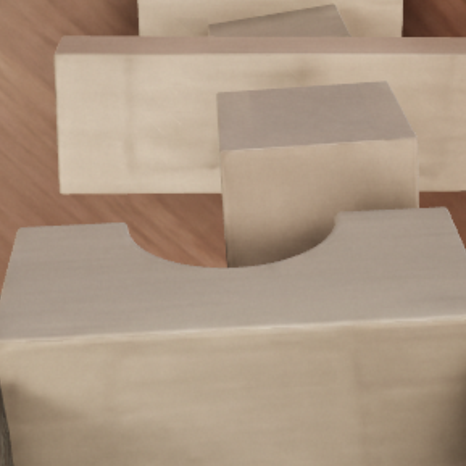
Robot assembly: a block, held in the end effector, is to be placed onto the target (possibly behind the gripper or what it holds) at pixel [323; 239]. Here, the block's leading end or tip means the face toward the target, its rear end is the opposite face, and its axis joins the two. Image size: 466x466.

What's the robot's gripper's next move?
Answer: Swing the block's rear end 6° towards the camera, pivoting on its leading end. Shift the block 14.0 mm right and 5.8 mm towards the camera. Then slide it straight on.
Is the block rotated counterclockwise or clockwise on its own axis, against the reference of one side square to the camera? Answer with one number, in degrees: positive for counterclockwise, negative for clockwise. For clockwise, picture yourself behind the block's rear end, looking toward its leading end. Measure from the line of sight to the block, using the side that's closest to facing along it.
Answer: -2
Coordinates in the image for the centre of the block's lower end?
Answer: (236, 302)
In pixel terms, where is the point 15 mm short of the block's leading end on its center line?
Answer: (241, 364)
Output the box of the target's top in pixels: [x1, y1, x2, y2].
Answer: [216, 135, 423, 338]
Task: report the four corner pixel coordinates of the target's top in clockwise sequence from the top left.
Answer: (216, 150), (420, 135), (423, 323), (230, 338)
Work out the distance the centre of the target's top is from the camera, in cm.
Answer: 17.7 cm
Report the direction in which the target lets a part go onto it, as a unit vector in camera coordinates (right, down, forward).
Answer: [-0.04, -0.31, 0.95]
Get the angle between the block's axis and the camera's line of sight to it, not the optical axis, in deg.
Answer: 33
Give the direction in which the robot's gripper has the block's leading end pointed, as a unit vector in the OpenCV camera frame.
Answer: [-0.05, -0.41, 0.91]
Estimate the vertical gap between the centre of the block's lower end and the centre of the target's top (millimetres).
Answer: 4.3
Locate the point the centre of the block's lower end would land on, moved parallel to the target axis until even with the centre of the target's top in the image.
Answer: (235, 289)
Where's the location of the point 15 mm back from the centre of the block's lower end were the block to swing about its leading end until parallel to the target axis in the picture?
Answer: (240, 354)
